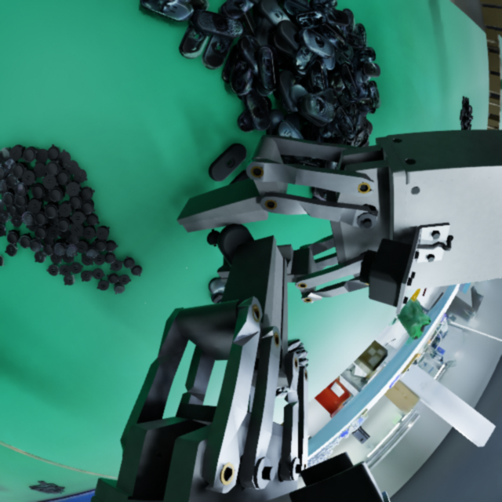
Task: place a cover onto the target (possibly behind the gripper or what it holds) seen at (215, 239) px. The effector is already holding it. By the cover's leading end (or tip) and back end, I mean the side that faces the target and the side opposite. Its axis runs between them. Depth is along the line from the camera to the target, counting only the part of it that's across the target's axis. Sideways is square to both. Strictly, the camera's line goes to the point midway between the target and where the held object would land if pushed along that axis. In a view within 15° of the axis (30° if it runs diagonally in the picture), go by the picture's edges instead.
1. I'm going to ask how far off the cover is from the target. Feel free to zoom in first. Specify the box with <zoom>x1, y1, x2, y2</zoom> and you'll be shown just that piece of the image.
<zoom>200, 210, 300, 310</zoom>
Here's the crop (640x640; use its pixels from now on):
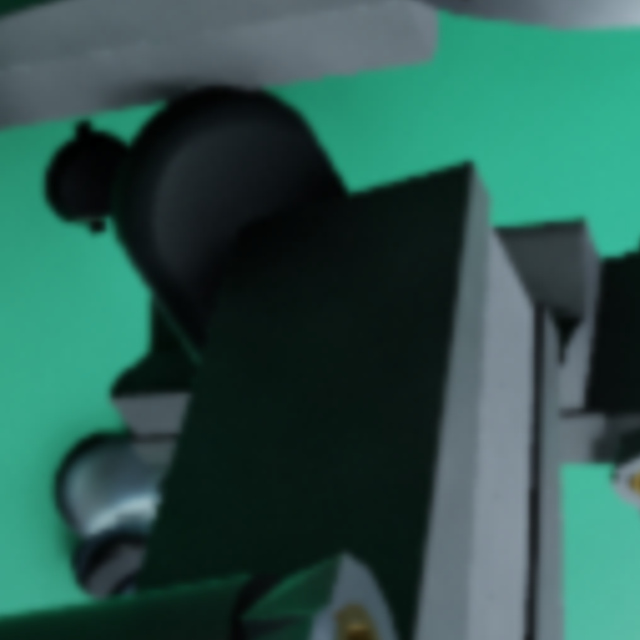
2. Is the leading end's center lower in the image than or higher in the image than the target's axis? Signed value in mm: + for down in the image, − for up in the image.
-4.3
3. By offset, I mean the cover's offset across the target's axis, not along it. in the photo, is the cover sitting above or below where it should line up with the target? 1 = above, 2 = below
1
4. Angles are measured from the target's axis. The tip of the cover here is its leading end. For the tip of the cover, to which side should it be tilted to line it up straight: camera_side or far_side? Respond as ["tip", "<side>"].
["tip", "camera_side"]
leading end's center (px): x=271, y=282
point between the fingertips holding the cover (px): x=400, y=303
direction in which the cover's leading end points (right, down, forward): [-0.49, -0.38, 0.78]
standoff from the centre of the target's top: 34.8 mm
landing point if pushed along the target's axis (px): x=114, y=149
